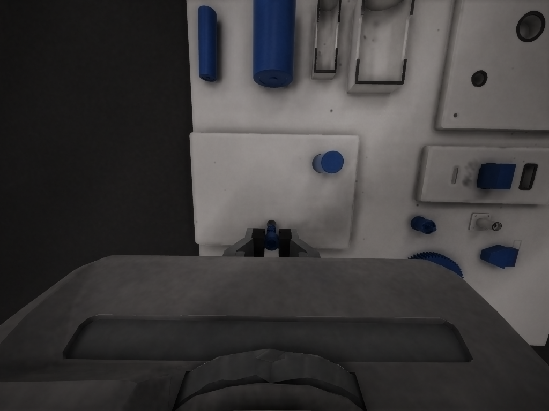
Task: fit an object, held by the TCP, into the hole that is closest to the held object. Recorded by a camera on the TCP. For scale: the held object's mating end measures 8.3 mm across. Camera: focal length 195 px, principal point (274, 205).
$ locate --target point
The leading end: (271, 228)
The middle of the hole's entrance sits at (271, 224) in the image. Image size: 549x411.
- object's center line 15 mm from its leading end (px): (271, 236)
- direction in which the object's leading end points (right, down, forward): [-0.02, -0.31, 0.95]
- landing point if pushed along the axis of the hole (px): (271, 226)
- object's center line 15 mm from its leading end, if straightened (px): (270, 233)
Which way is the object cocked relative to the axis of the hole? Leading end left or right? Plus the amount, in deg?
4° left
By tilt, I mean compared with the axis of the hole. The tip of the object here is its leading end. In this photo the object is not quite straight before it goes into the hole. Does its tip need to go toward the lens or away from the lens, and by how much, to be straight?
Away from the lens, 7°
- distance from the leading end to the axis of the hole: 2.2 mm
